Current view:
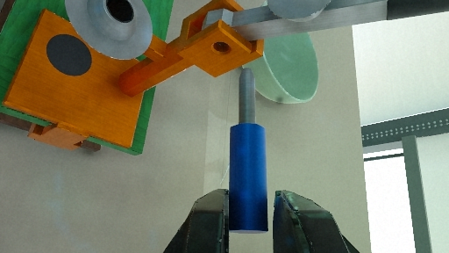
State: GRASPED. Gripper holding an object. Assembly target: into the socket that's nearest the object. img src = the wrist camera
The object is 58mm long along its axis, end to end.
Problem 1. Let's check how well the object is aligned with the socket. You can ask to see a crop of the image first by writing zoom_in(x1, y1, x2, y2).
zoom_in(170, 0, 320, 150)
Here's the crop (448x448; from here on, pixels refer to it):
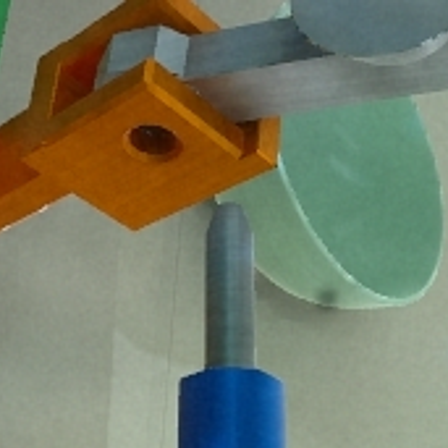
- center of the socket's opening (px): [152, 143]
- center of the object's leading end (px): [229, 208]
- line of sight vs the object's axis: 57.2°
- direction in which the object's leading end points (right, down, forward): [0.02, -0.92, 0.39]
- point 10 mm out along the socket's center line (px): [143, 207]
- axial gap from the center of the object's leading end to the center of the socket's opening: 11 mm
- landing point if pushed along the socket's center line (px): [235, 139]
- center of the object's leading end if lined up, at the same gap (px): [143, 211]
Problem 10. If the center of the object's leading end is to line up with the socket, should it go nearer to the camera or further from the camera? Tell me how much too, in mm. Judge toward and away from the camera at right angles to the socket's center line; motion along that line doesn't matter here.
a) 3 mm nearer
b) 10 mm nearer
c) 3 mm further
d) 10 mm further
c
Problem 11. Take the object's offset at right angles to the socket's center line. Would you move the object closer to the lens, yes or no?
No
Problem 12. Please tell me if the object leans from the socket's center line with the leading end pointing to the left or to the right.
left
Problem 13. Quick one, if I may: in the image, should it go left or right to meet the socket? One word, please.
left
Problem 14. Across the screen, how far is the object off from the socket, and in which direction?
11 mm to the right
